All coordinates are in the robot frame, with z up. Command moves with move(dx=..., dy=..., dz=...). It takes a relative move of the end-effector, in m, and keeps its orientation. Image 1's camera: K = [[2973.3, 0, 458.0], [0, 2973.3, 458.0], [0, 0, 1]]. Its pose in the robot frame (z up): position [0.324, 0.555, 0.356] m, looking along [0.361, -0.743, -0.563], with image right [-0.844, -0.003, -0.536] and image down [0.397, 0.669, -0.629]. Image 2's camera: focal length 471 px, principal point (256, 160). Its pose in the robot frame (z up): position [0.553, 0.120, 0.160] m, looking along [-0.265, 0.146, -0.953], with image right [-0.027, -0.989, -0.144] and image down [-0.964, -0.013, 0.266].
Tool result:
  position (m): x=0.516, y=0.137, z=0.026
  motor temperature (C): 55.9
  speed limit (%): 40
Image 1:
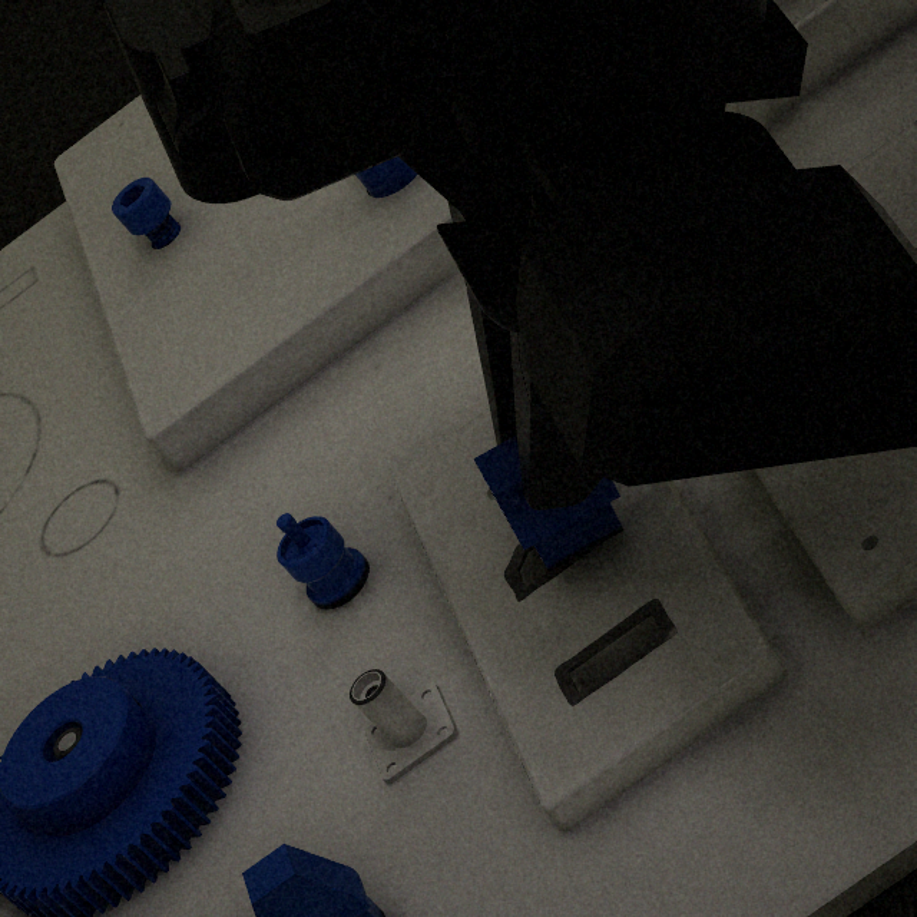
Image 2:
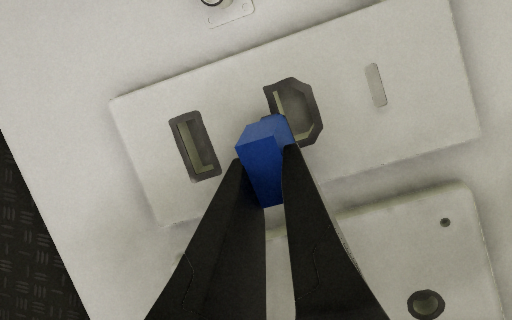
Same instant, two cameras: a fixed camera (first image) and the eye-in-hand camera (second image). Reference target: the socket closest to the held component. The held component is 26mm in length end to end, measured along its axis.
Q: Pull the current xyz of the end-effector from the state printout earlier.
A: x=0.516, y=0.137, z=0.026

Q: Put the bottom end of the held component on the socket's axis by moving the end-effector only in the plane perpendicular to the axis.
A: move(dx=0.007, dy=-0.004, dz=0.000)

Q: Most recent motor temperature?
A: 55.9 C
